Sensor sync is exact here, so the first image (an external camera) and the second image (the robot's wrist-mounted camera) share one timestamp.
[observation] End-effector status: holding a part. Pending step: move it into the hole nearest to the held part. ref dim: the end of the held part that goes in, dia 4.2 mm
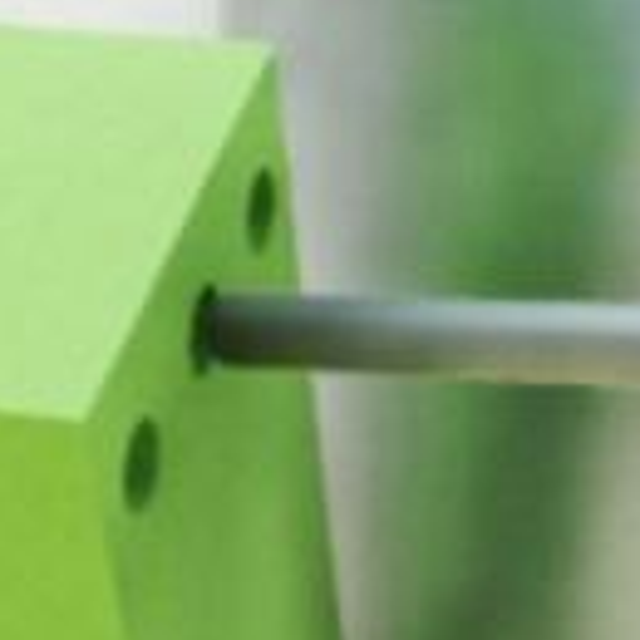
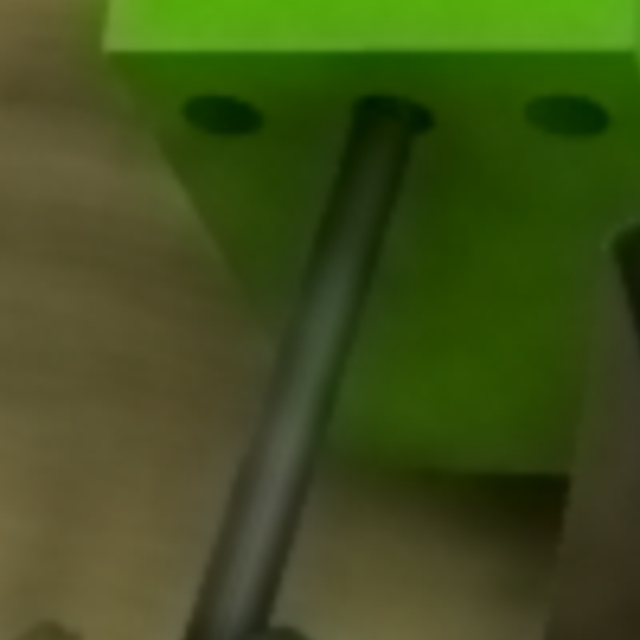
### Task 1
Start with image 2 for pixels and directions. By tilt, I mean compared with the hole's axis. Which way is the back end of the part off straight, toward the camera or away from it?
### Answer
Toward the camera, by 9°.
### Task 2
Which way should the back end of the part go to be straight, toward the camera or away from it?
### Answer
Away from the camera, by 9°.
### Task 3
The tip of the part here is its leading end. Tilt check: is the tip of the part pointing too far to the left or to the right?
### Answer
right
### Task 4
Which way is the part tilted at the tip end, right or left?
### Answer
Right
